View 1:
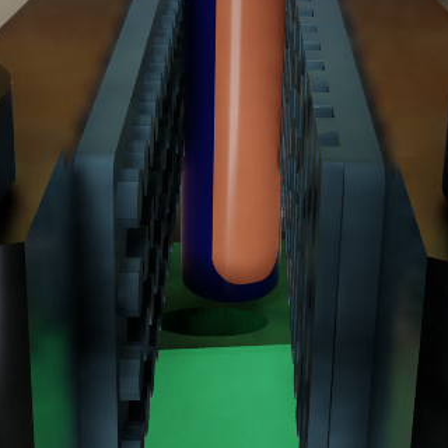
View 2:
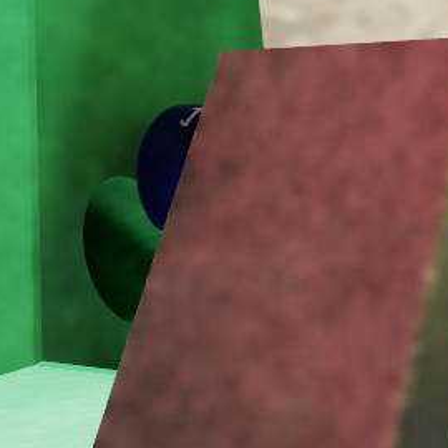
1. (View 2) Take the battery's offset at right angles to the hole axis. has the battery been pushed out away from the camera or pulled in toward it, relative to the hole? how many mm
pushed out away from the camera, 4.9 mm
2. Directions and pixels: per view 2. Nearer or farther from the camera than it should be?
farther
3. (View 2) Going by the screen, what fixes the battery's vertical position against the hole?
Bring it lower
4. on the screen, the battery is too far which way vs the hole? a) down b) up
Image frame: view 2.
b
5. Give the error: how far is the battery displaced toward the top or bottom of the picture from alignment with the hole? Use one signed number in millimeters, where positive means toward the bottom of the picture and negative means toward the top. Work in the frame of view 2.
-4.7 mm
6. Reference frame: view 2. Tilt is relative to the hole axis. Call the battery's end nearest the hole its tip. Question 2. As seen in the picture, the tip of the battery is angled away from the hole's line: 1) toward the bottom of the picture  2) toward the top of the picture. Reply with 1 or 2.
2
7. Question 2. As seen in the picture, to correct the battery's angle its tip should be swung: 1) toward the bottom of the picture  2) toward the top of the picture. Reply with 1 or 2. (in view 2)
1
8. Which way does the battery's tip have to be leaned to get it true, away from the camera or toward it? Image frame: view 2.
Toward
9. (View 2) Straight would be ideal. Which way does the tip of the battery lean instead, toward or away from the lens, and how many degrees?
Away from the lens, 7°
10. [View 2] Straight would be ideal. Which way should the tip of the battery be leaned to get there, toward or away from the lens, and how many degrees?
Toward the lens, 7°
